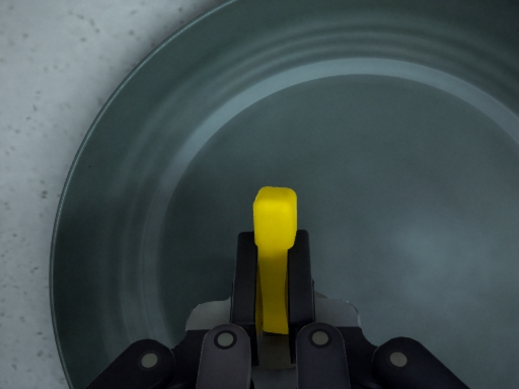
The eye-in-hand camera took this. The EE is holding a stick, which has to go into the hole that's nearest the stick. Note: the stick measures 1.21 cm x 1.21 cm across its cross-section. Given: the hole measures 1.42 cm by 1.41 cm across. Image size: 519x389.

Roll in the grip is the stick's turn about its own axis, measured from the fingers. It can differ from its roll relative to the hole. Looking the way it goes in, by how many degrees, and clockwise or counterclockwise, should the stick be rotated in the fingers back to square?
It should be rotated 10° counterclockwise back to square.
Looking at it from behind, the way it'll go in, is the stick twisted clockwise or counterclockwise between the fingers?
clockwise
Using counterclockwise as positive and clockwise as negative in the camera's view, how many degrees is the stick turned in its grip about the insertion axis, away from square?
-10°
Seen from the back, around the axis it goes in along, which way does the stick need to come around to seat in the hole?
Counterclockwise
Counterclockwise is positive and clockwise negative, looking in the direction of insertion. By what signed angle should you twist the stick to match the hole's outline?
+9°
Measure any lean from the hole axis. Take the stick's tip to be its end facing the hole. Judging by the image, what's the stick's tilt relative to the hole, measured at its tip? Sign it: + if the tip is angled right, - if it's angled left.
-3°
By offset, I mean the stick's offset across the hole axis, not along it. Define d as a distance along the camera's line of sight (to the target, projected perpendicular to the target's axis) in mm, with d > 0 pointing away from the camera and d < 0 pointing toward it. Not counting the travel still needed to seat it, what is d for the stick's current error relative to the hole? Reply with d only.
-4
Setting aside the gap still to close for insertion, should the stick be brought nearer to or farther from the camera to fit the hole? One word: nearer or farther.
farther
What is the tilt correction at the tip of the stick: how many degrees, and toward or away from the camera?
5° toward the camera
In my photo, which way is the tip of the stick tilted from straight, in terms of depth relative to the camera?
Away from the camera
